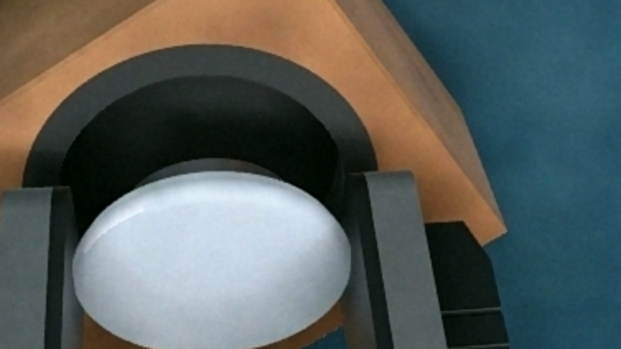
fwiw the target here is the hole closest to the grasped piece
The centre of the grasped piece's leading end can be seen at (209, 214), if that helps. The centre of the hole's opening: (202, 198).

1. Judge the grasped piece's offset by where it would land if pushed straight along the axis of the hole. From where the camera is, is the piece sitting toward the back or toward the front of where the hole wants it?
front
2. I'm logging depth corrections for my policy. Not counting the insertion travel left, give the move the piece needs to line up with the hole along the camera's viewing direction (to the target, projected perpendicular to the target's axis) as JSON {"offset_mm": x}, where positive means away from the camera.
{"offset_mm": 1.6}
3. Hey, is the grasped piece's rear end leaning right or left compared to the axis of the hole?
Left
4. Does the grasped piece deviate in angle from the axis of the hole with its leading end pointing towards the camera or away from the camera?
Towards
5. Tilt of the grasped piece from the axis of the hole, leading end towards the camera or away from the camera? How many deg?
15 degrees towards
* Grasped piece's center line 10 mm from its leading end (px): (214, 290)
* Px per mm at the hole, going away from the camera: 7.1
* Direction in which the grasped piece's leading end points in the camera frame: [-0.09, -0.72, 0.69]
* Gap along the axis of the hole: 5.3 mm
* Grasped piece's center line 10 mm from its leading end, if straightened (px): (215, 272)
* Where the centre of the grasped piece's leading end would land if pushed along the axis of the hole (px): (207, 185)
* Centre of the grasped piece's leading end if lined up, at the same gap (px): (205, 226)
